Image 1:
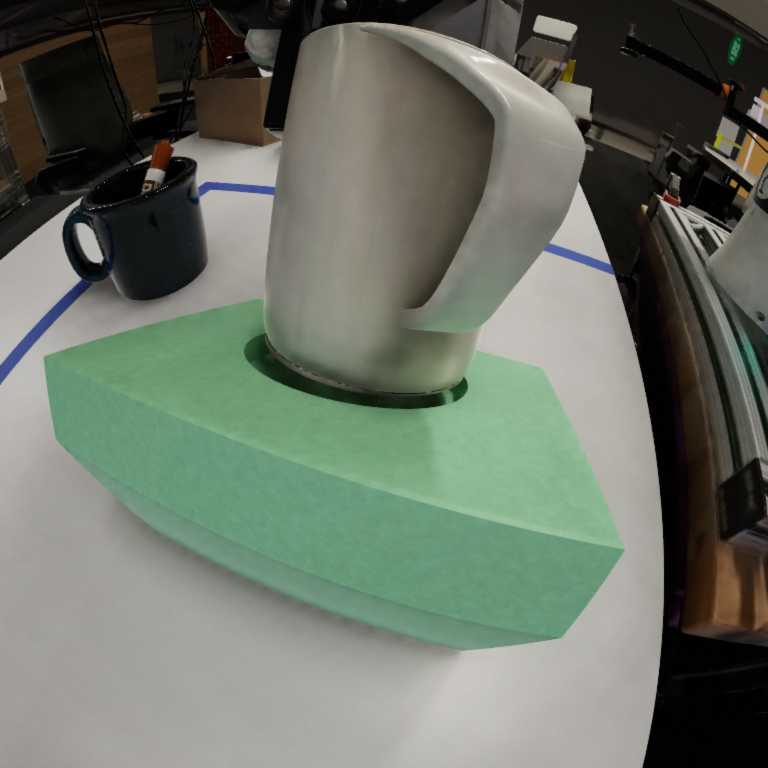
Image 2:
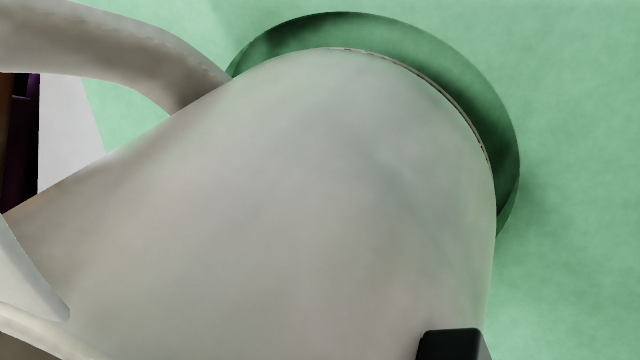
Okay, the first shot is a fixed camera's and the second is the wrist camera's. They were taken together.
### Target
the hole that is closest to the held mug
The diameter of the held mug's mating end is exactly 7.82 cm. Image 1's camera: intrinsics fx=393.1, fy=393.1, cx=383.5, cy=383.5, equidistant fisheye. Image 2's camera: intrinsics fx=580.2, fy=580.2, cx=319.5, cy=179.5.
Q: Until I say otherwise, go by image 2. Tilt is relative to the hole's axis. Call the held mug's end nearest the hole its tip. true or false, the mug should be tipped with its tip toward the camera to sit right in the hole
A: true
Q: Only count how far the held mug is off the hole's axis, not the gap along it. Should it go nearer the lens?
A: Yes
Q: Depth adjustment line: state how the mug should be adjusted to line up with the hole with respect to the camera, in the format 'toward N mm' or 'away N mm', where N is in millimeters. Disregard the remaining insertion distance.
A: toward 5 mm
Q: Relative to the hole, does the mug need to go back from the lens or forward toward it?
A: Forward toward the lens, 5 mm.
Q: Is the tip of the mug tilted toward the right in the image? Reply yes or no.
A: yes
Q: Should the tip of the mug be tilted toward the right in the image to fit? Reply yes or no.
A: no
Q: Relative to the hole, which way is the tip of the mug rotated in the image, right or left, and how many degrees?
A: Right, 4.2 degrees
